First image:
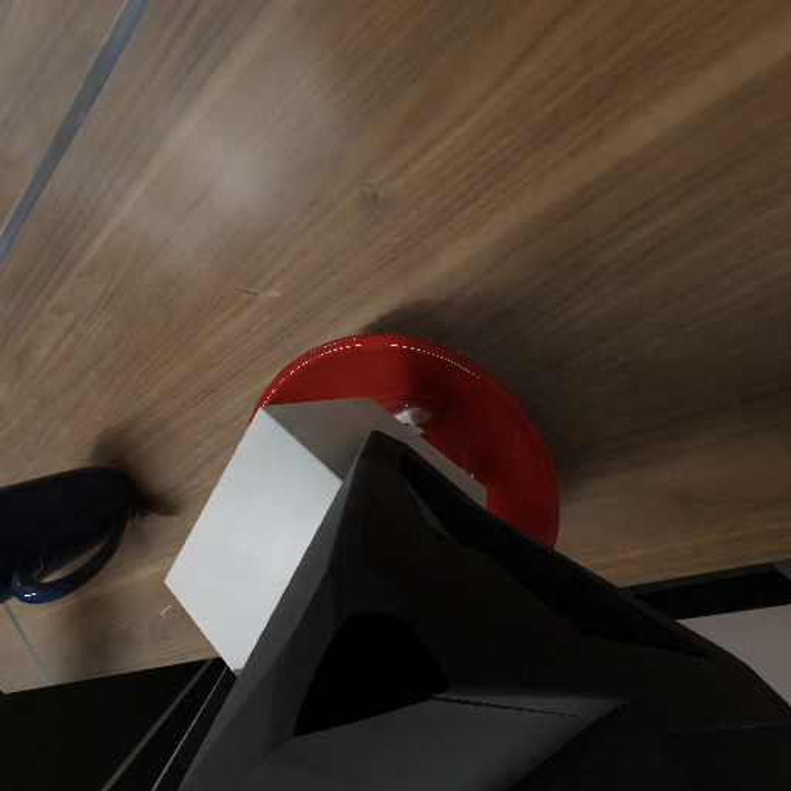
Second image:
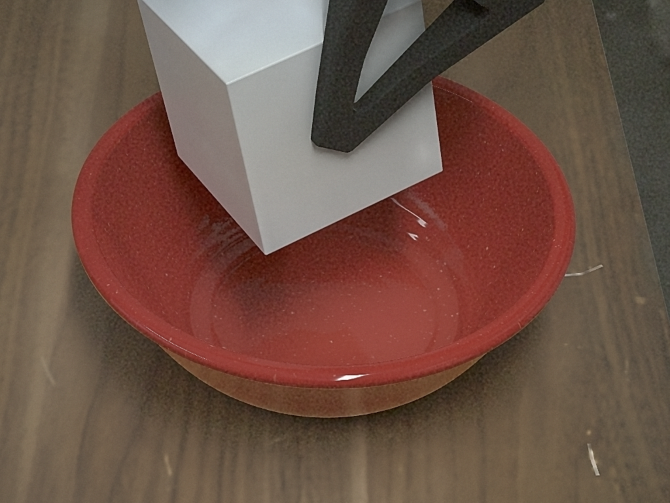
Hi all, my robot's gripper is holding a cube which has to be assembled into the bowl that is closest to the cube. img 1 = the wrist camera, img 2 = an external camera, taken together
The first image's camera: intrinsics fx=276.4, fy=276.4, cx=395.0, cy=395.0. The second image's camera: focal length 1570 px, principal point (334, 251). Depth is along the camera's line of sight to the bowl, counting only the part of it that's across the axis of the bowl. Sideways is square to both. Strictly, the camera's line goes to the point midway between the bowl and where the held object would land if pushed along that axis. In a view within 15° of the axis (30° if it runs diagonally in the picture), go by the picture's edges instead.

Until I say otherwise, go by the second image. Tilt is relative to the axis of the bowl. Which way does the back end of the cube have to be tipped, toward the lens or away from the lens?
Toward the lens
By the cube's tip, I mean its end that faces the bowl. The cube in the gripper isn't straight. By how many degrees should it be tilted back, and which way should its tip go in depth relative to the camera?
2°, tip away from the camera
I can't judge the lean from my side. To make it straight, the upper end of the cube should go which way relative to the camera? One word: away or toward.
toward
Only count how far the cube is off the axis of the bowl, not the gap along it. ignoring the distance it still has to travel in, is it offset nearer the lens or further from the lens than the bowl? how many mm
further from the lens, 10.0 mm
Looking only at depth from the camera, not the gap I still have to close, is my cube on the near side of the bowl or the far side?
It's on the far side.
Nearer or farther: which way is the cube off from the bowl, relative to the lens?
Farther
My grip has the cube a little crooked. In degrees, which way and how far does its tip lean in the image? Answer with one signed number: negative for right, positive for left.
-8°
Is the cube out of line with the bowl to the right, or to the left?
left
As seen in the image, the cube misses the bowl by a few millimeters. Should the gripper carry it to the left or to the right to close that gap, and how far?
To the right, 5.7 mm
